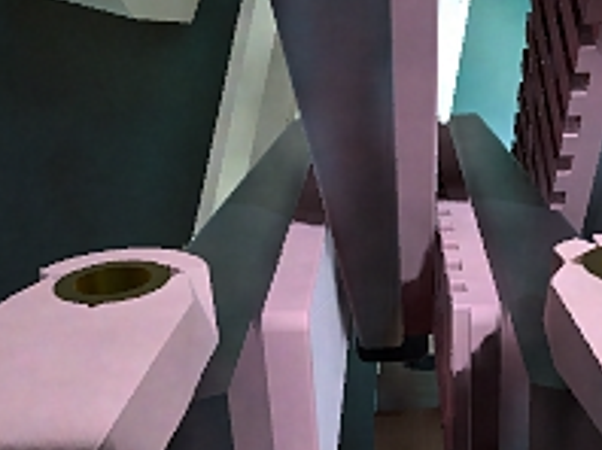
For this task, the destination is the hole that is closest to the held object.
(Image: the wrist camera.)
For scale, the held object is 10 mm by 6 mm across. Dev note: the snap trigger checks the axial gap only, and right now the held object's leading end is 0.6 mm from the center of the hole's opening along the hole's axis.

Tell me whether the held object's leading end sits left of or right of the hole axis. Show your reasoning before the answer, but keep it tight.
Leading end at (392, 359), hole at (461, 360)
Gap along the axis ≈ 0.6 mm
Pushed straight in, it lands at (392, 363)
Its miss has a component of 68.8 px left
Scale that way ≈ 7.48 px/mm
Offset = 68.8 / 7.48 = 9.2 mm
Final answer: Left
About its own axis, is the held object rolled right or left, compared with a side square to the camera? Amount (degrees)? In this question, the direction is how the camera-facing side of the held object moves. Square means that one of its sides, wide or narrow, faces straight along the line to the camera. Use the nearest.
Right, 6 deg
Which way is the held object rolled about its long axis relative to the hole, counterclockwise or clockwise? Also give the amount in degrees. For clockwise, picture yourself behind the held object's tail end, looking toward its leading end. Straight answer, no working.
Counterclockwise, 7 deg
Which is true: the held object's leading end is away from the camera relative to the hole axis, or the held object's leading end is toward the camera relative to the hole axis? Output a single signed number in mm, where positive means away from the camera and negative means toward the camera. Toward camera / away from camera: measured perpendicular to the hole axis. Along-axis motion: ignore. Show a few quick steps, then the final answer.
Leading end at (392, 359), hole at (461, 360)
Gap along the axis ≈ 0.6 mm
Pushed straight in, it lands at (392, 363)
Its miss has a component of 0.8 px toward the camera
Scale that way ≈ 1.51 px/mm
Offset = 0.8 / 1.51 = 0.5 mm
Final answer: -0.5
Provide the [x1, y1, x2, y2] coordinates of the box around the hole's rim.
[408, 351, 515, 369]
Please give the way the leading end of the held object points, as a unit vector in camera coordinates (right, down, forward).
[0.03, 0.97, 0.25]
